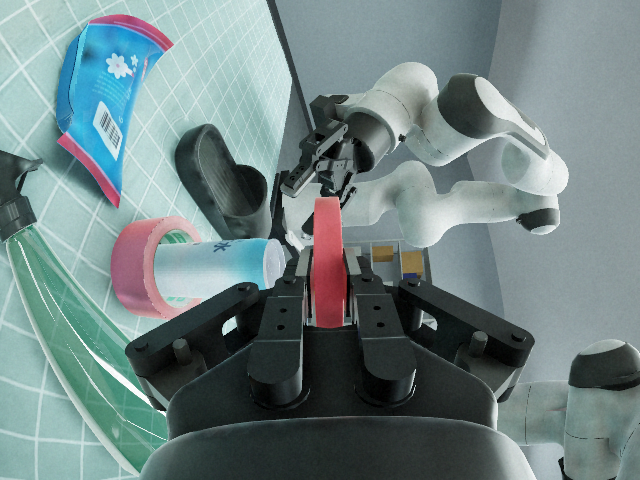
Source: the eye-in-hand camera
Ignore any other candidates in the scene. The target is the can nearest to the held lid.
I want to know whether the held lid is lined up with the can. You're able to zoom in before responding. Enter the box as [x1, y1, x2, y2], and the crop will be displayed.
[150, 140, 390, 380]
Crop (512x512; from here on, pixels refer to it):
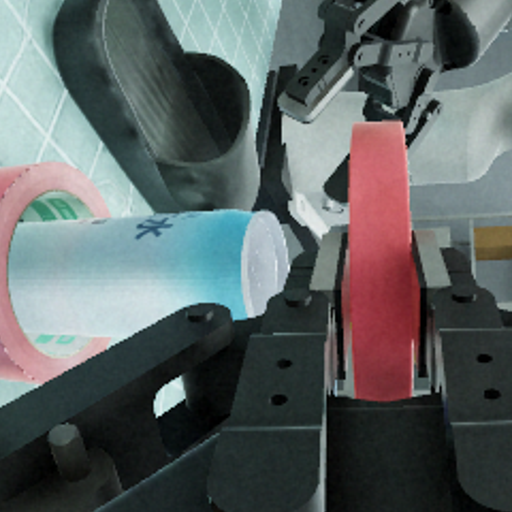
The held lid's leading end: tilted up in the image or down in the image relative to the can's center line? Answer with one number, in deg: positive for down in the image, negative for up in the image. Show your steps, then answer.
Leading end at (357, 275)
10 mm back along its center line: (389, 275)
If it were straight, that would be at (389, 274)
The difference has a component of 0.4 px down in the image
At about 3.16 px/mm, that's 0.4 / 3.16 = 0.1 mm
Its back end leans asin(0.1 / 10) = 1° that way, so its leading end points up in the image
Answer: -1
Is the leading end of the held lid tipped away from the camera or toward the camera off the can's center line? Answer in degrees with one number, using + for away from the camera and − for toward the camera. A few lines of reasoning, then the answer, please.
If it were straight, the held lid would be seen about 79° from end-on
It's seen about 88° from end-on
Its back end leans 88 - 79 = 9° away from the camera, so its leading end points toward the camera
Answer: -9
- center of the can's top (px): (270, 274)
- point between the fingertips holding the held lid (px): (379, 277)
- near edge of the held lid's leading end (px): (349, 277)
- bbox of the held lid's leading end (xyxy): [348, 122, 363, 429]
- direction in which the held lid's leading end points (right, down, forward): [-1.00, 0.03, 0.03]
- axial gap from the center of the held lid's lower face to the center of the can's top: 40.9 mm
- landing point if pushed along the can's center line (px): (237, 279)
